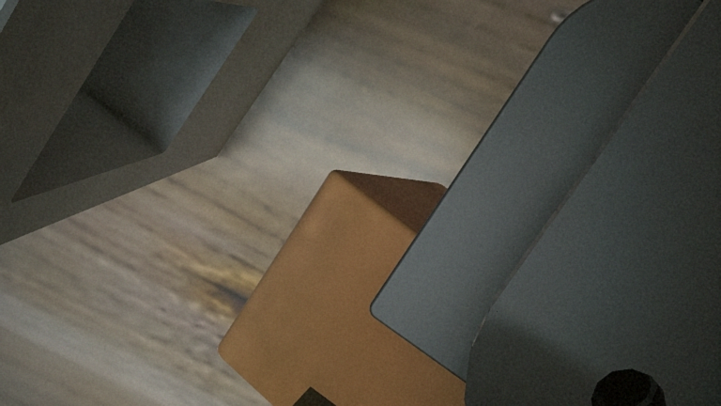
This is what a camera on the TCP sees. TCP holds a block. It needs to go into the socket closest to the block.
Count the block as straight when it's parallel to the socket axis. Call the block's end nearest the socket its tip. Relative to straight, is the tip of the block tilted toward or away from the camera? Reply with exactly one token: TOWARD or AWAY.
AWAY

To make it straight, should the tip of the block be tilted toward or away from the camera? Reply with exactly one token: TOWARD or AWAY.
TOWARD

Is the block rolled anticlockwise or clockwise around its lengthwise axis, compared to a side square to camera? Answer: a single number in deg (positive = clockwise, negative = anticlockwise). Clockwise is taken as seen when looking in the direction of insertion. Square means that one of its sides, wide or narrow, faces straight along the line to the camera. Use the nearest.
-17

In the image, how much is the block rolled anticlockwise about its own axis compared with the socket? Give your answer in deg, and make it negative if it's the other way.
-2

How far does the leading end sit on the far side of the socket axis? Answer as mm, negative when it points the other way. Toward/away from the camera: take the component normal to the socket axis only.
+0.5

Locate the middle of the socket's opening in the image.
(155,90)

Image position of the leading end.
(341,253)

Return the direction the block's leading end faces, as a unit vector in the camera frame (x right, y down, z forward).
[-0.75, -0.58, 0.32]

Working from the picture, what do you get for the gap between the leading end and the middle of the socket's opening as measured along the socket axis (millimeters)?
44.0

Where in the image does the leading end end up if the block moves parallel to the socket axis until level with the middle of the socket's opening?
(145,103)

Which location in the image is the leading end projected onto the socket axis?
(351,240)
